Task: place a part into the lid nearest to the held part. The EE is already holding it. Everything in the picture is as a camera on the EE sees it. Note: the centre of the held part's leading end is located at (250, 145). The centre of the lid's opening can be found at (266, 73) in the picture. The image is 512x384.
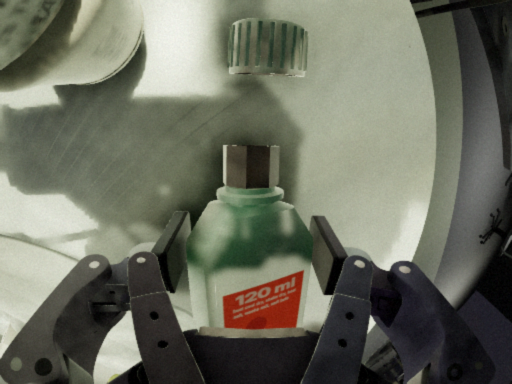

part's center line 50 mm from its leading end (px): (248, 251)
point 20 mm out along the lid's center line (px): (264, 121)
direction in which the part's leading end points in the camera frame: [0.03, -0.98, -0.20]
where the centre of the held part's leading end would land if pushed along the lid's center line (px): (254, 73)
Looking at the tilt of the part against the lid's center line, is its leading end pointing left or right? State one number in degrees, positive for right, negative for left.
-1
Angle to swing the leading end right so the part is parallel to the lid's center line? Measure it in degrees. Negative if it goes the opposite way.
1
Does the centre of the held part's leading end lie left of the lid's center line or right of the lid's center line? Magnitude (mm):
left, 5 mm
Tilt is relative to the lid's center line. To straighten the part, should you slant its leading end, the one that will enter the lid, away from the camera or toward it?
toward
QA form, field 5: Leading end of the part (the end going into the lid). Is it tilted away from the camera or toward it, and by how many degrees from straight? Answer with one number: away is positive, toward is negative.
14°
